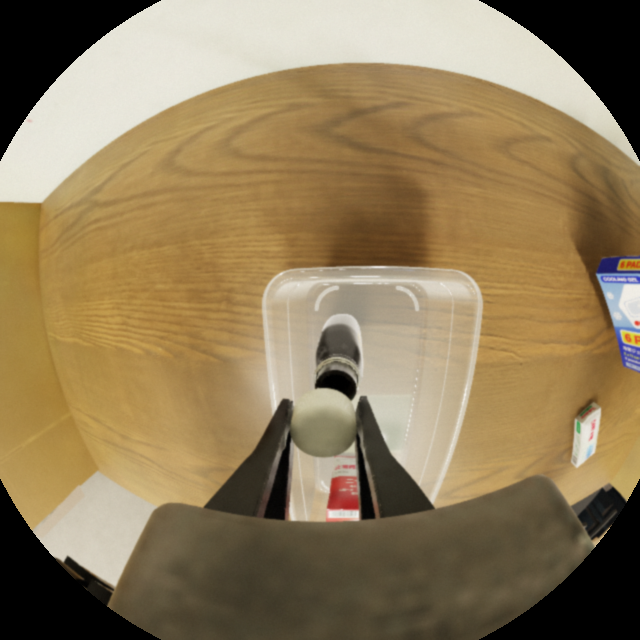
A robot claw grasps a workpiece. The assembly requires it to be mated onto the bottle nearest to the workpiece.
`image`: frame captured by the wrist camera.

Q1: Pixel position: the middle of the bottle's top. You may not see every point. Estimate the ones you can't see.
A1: [335, 389]
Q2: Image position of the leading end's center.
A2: [324, 415]
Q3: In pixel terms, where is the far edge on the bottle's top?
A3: [332, 406]
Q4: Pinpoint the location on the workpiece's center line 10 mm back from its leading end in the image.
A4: [323, 426]
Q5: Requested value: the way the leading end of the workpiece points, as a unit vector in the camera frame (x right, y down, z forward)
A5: [0.04, -0.18, 0.98]
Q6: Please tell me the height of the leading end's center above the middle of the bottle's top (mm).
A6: 26.7
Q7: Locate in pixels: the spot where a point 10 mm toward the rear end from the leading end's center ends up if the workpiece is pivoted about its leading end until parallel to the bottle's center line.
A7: [321, 427]
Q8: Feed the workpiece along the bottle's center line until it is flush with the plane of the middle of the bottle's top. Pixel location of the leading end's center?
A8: [329, 389]
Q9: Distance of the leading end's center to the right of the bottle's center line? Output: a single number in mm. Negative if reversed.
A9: -3.3
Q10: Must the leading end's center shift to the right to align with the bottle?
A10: yes
